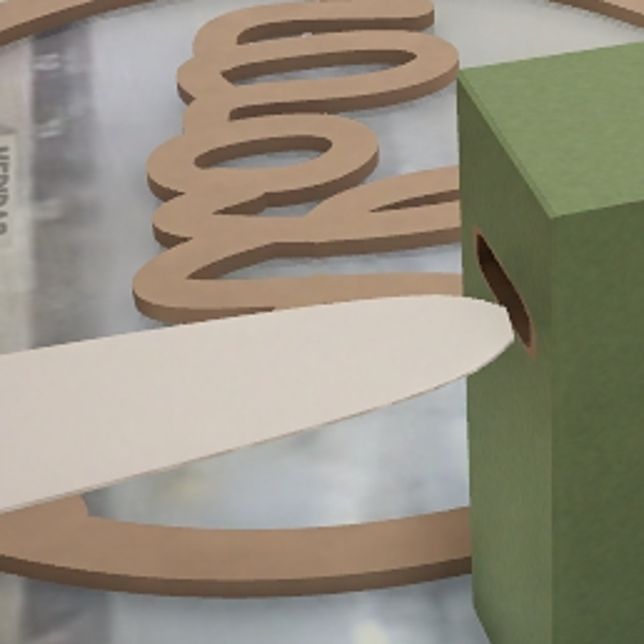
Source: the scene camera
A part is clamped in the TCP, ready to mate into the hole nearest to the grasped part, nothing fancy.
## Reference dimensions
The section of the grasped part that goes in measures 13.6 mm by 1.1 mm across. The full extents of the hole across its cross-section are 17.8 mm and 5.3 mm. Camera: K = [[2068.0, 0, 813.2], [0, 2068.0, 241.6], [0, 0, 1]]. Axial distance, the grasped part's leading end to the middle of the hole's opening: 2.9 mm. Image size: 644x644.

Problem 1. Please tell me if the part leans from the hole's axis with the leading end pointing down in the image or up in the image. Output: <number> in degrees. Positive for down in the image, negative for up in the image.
-1
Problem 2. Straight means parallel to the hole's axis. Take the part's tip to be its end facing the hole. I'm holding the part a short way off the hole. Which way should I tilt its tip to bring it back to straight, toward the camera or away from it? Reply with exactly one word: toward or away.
away
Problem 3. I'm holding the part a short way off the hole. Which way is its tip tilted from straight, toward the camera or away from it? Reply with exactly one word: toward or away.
toward
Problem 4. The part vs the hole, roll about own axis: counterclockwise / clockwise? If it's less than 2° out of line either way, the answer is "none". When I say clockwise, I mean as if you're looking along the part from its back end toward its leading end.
clockwise
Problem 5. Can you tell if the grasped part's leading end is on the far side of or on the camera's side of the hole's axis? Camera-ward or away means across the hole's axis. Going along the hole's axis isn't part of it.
camera's side
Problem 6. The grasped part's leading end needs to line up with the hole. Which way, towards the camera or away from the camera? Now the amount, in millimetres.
away, 11.2 mm
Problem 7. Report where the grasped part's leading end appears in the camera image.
(510, 323)
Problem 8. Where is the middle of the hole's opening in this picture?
(503, 289)
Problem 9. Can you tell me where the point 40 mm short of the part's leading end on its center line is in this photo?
(96, 412)
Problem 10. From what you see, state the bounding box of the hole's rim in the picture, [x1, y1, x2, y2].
[477, 233, 530, 348]
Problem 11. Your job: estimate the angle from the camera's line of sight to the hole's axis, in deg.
76°
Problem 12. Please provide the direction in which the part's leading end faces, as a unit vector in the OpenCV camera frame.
[0.95, -0.20, 0.25]
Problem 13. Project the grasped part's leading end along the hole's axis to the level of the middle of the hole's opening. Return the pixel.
(537, 318)
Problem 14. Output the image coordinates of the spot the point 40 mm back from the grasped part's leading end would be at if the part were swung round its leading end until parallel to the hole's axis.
(94, 409)
